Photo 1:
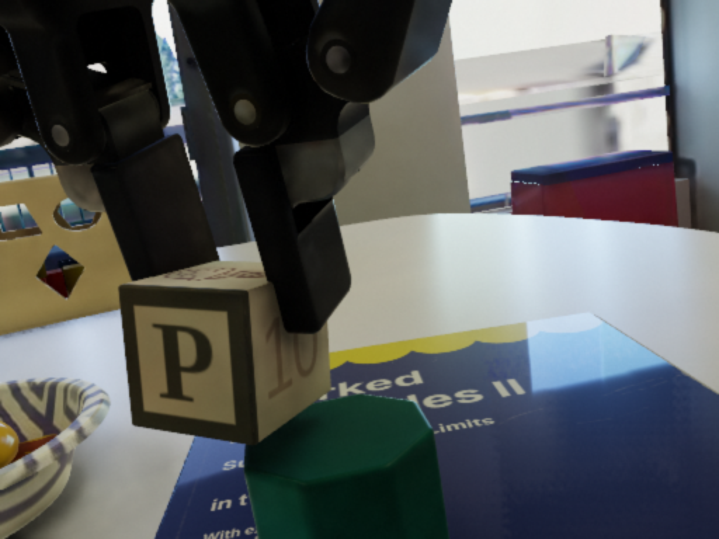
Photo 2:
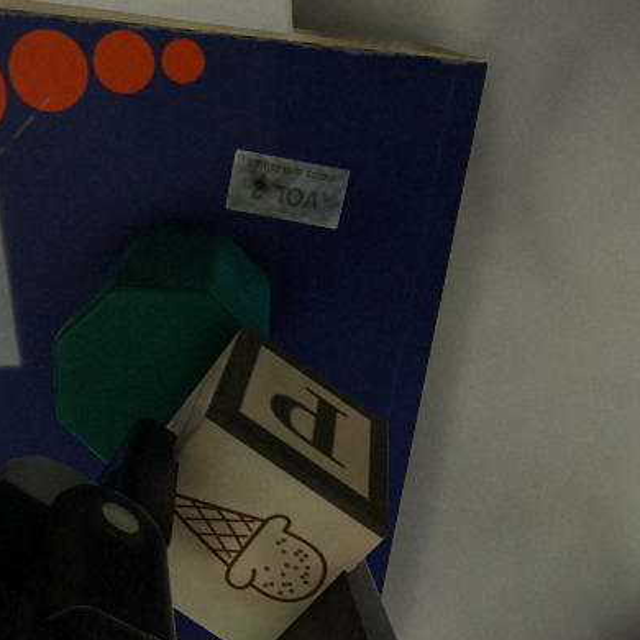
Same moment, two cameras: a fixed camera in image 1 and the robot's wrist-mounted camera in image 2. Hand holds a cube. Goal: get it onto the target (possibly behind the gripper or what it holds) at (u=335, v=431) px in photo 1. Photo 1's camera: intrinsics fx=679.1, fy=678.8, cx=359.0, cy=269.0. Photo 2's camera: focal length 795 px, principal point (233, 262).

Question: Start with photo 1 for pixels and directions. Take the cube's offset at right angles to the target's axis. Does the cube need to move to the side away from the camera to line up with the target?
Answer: No
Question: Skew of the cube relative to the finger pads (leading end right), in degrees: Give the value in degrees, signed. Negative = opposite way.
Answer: -2.1
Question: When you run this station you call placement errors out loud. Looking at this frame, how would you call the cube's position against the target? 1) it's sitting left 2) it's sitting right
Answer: 1
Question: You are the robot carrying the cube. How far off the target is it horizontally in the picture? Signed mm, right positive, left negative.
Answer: -19 mm
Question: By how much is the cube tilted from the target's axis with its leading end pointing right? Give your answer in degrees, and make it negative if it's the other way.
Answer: -6.5
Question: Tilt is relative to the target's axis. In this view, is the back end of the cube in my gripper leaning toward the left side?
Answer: No
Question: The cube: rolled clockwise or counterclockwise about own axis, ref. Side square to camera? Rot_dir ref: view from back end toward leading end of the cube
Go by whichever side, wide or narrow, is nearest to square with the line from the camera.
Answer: clockwise
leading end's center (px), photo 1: (237, 407)
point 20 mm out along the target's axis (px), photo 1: (320, 341)
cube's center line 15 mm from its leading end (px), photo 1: (231, 338)
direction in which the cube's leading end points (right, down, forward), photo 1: [0.04, 0.99, 0.16]
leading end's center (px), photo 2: (264, 435)
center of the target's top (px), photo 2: (159, 388)
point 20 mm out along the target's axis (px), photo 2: (140, 446)
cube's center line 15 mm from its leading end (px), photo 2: (251, 487)
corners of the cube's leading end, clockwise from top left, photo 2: (245, 321), (389, 421), (282, 539), (148, 448)
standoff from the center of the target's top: 8 mm
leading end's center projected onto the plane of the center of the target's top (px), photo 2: (265, 413)
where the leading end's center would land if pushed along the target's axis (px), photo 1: (243, 441)
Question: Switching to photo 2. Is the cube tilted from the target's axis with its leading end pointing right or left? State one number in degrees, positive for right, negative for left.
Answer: 6.2
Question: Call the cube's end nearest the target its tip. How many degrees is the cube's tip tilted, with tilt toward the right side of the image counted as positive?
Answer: 6.2°
